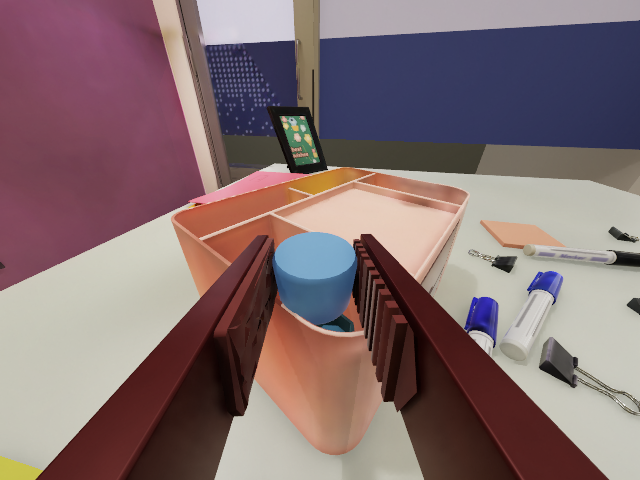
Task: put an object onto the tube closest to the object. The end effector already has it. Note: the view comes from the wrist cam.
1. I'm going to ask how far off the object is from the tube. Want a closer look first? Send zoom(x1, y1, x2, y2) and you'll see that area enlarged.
zoom(230, 210, 380, 360)
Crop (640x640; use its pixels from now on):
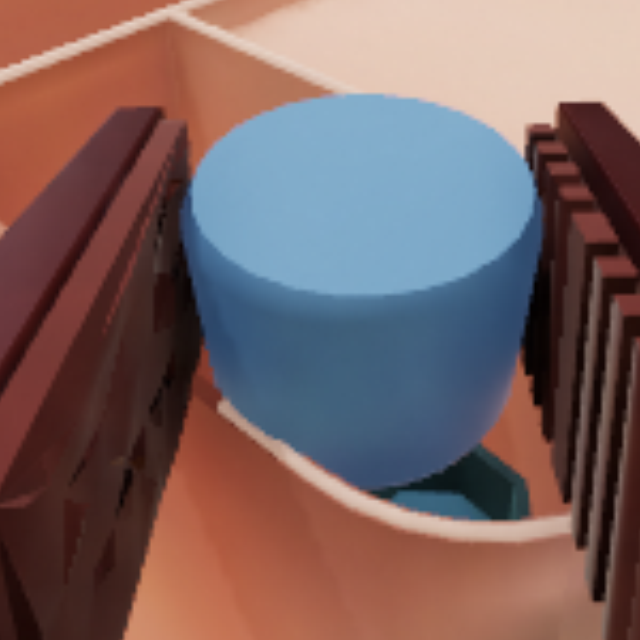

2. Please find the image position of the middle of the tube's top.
(435, 510)

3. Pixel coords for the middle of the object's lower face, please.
(364, 371)

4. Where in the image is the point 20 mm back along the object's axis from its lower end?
(363, 189)

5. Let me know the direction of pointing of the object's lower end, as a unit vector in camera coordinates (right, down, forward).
[-0.01, 0.85, 0.53]

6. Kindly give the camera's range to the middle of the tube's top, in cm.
9.8 cm

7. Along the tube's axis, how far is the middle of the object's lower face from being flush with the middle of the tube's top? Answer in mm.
20 mm

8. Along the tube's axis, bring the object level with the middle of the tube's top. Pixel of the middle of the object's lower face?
(364, 513)

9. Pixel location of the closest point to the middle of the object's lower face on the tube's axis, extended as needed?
(444, 368)

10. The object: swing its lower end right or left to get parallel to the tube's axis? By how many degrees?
0 degrees

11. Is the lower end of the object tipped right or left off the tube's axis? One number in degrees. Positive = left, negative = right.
0

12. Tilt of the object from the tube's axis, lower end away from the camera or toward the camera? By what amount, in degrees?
Away, 1 degree
